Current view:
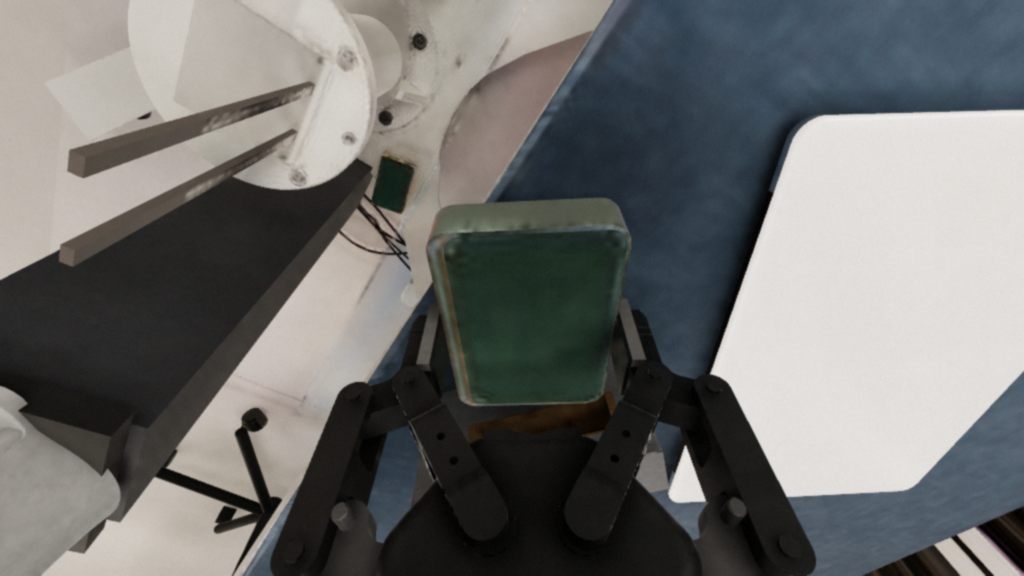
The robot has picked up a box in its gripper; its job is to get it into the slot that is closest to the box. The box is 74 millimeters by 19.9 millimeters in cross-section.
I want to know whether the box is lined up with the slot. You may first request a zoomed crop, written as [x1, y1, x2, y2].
[310, 180, 680, 550]
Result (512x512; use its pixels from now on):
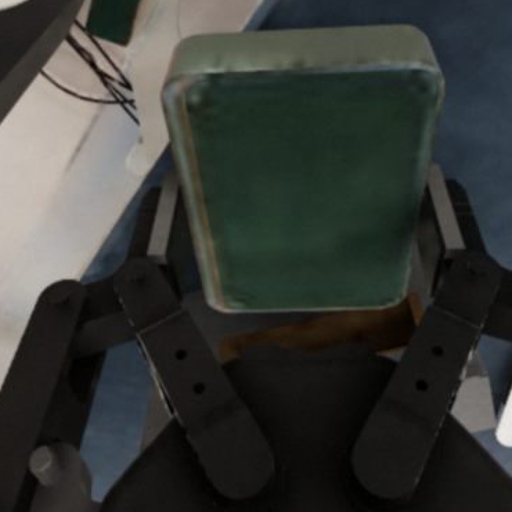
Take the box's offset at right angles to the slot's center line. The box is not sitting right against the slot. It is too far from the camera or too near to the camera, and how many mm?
Too far from the camera, by 9.5 mm.
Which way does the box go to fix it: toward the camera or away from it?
Toward the camera, 9.5 mm.
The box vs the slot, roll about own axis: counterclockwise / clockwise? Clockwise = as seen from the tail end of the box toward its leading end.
clockwise
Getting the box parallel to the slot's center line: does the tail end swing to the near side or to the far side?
far side
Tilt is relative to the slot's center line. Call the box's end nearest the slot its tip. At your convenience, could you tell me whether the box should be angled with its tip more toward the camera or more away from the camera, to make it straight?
Toward
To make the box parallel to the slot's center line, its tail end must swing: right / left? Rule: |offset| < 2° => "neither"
left
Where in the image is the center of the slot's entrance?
[319, 340]
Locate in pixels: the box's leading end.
[304, 289]
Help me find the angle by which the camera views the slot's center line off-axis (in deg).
39°
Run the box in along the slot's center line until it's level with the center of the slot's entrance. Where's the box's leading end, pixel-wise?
[317, 320]
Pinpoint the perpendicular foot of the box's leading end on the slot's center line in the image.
[305, 309]
